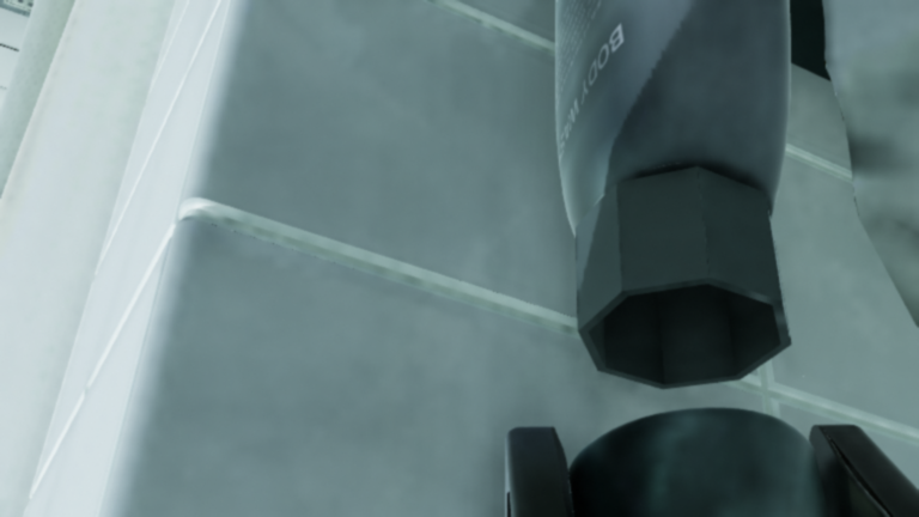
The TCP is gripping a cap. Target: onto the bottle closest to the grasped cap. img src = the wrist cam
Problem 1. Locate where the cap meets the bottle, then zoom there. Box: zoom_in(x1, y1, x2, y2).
zoom_in(489, 80, 919, 510)
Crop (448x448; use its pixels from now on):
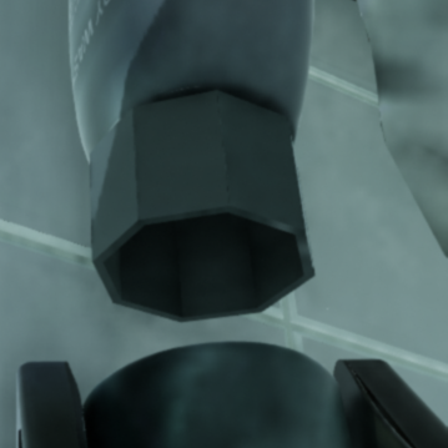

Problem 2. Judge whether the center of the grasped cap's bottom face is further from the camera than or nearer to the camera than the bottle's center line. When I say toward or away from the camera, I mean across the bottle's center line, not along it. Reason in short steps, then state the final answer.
Leading end at [206, 396], bottle at [205, 269]
Gap along the axis ≈ 14.8 mm
Pushed straight on, it lands at [197, 305]
Its miss has a component of 35.2 px further from the camera
Scale that way ≈ 3.46 px/mm
Offset = 35.2 / 3.46 = 10.2 mm
Final answer: Further

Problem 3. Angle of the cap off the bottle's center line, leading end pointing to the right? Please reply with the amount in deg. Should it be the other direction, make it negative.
-3

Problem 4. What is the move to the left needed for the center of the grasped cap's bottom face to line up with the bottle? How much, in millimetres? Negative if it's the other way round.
-1.5
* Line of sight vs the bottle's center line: 59 degrees
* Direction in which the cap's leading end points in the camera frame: [-0.01, -0.81, 0.59]
